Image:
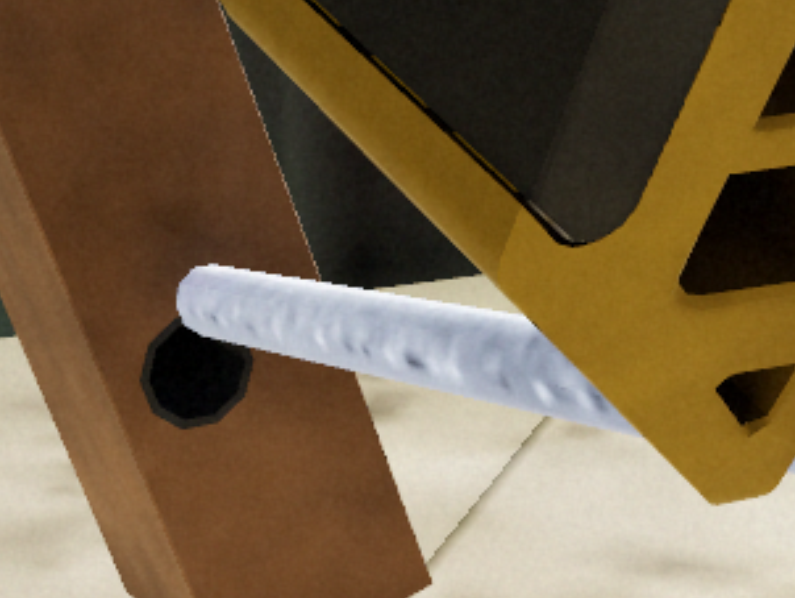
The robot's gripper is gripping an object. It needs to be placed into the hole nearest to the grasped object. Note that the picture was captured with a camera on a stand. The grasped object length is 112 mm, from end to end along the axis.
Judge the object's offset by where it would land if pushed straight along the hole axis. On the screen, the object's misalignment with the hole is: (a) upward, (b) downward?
(a) upward

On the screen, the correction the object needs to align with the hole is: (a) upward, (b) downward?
(b) downward

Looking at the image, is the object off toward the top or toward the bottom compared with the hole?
It's off toward the top of the image.

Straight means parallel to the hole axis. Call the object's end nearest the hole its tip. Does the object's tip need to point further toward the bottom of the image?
No

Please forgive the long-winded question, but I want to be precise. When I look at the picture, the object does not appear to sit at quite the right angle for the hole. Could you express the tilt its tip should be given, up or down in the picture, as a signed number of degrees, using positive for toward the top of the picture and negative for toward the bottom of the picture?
+11°

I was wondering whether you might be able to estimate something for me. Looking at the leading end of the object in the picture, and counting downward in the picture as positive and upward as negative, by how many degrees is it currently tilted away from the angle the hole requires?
+11°
